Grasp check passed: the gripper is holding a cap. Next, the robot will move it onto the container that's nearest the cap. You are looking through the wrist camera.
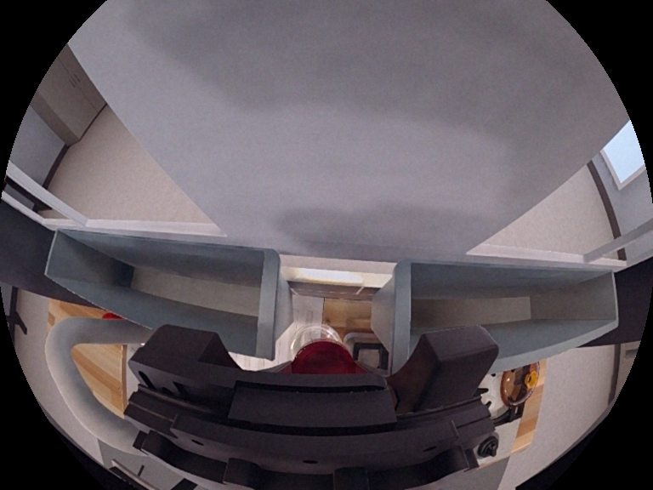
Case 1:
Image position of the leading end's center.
(323, 366)
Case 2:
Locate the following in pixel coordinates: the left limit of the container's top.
(290, 350)
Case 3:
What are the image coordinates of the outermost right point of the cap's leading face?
(353, 365)
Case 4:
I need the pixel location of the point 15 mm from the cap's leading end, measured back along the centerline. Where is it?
(323, 371)
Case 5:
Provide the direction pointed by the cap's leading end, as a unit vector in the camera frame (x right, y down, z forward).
[0.00, 0.29, 0.96]
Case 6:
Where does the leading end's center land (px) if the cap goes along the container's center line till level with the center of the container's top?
(323, 365)
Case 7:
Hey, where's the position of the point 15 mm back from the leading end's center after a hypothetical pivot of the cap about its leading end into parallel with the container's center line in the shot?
(323, 370)
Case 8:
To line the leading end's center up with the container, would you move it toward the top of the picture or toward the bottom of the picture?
Up
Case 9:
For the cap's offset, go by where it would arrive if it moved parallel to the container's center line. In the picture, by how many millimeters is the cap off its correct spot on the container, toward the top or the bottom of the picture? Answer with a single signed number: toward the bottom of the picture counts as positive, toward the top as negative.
+10.8 mm
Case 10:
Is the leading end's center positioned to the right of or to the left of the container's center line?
Right
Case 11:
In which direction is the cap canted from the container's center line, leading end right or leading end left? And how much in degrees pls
Left, 1°
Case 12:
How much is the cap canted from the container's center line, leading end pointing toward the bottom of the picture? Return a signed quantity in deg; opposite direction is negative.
-3
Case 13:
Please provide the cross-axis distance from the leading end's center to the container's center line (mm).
13.0 mm
